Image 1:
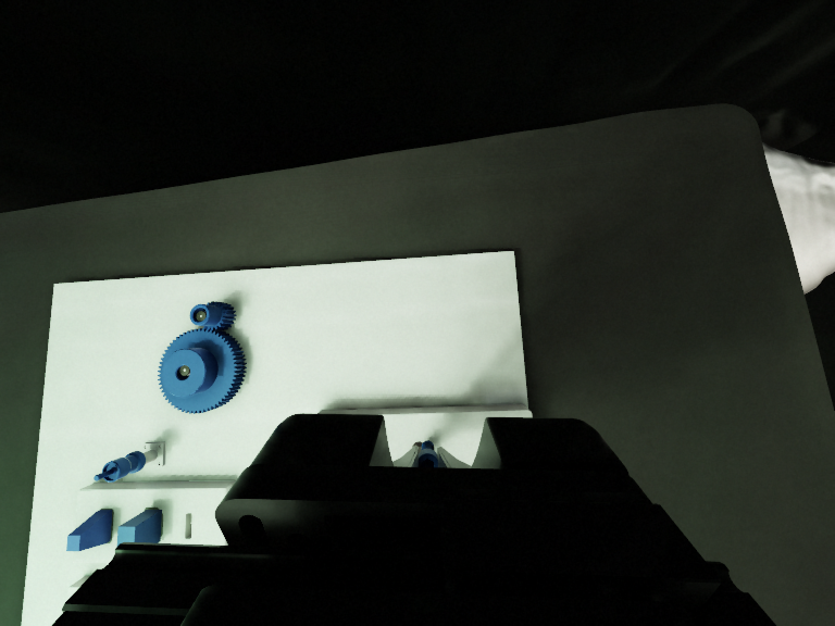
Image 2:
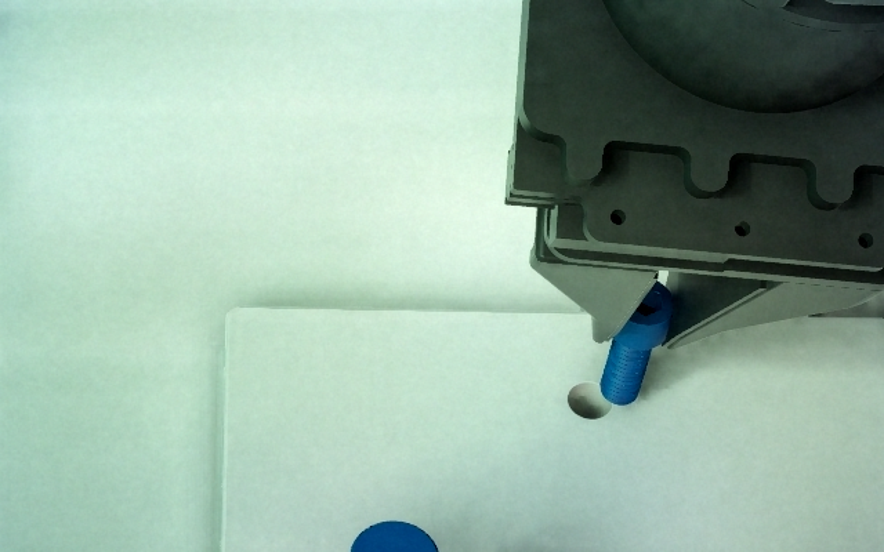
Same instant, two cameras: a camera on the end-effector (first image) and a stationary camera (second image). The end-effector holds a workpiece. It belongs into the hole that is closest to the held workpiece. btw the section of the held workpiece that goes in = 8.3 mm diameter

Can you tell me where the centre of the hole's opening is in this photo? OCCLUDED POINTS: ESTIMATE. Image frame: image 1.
[419, 448]
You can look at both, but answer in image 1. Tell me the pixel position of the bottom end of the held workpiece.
[427, 446]
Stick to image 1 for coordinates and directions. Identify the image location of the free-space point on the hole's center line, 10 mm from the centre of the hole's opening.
[417, 455]
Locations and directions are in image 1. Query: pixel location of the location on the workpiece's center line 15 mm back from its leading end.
[427, 455]
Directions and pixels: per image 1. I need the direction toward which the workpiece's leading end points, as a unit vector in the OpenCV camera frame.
[0.05, 0.16, 0.99]
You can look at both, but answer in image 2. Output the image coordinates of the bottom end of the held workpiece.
[618, 389]
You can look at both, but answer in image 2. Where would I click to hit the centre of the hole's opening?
[590, 400]
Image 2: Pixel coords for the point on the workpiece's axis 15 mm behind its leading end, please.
[631, 343]
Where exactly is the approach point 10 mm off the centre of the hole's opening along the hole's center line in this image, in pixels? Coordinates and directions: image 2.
[596, 371]
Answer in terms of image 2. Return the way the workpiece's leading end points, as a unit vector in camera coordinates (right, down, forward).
[-0.11, 0.66, 0.74]
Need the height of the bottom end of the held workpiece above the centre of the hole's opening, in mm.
1
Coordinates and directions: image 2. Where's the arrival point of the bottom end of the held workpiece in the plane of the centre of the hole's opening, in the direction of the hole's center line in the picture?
[618, 393]
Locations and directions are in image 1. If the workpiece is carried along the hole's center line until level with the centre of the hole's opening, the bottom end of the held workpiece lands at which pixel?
[427, 445]
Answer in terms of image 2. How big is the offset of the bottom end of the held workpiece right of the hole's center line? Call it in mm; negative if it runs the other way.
+5
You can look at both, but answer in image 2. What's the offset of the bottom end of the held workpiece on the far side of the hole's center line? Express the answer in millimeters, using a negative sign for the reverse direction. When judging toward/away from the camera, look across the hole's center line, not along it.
+3
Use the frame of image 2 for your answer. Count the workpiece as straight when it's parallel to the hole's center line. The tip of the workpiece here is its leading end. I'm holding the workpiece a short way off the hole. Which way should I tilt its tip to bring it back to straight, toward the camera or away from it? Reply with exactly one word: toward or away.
away
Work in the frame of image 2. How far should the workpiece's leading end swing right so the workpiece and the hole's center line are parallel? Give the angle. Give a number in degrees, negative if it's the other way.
+1
